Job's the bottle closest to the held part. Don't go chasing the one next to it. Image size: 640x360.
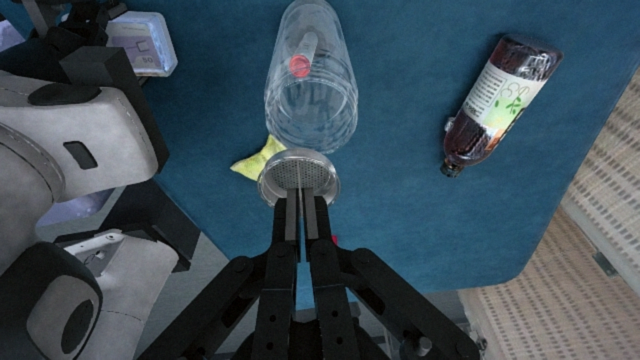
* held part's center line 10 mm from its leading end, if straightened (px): (299, 185)
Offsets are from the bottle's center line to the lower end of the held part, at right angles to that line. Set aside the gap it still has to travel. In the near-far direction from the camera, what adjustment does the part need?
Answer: Move it nearer the camera.
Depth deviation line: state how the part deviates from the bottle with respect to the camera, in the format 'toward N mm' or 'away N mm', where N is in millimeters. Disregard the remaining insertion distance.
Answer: away 24.9 mm
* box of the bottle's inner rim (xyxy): [269, 82, 353, 154]
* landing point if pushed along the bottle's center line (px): (300, 152)
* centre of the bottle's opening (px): (311, 122)
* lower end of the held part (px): (299, 174)
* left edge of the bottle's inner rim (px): (269, 121)
